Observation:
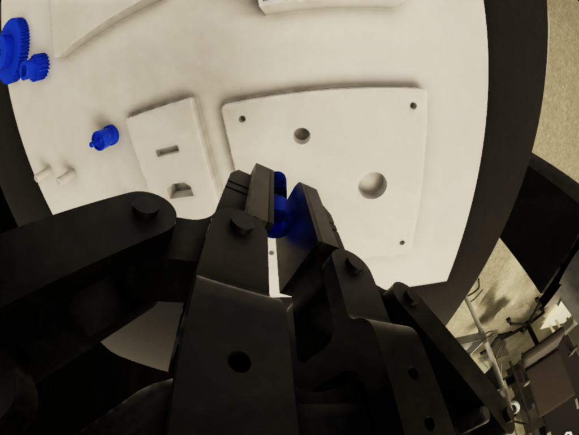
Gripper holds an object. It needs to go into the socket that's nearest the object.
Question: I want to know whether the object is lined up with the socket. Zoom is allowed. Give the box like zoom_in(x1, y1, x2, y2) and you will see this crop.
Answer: zoom_in(210, 100, 360, 250)
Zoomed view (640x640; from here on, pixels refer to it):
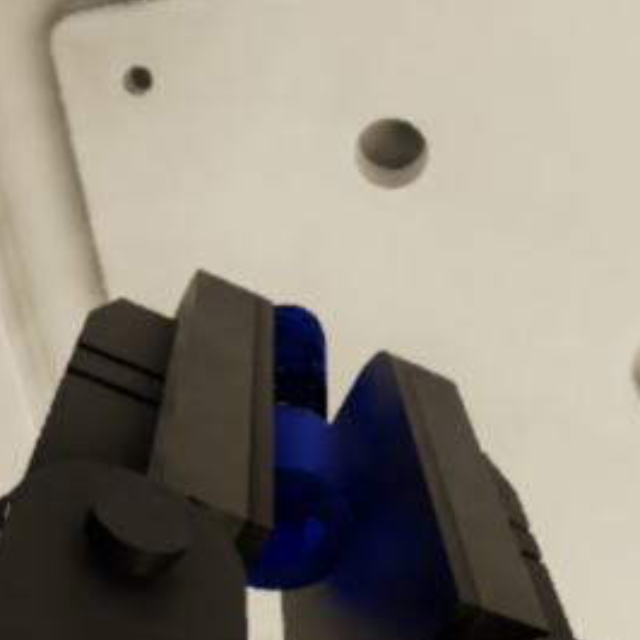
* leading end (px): [284, 340]
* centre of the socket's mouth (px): [390, 153]
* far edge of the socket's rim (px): [383, 187]
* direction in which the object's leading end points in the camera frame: [-0.02, -0.63, 0.77]
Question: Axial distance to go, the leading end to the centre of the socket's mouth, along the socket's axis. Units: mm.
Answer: Unclear when looking along the axis: about 28 to 43 mm. A look from the side would help.
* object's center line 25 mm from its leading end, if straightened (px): [249, 475]
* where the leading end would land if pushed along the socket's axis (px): [314, 230]
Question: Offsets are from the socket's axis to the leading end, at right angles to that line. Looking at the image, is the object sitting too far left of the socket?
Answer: Yes
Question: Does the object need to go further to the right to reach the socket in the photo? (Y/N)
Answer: Y
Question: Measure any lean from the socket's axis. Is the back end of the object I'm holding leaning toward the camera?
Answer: No.
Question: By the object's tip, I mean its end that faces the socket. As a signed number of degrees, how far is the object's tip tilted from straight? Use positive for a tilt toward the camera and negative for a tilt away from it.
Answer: +5°
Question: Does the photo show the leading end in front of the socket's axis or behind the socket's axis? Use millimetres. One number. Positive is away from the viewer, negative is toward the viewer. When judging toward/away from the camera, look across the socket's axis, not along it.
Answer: +11.7
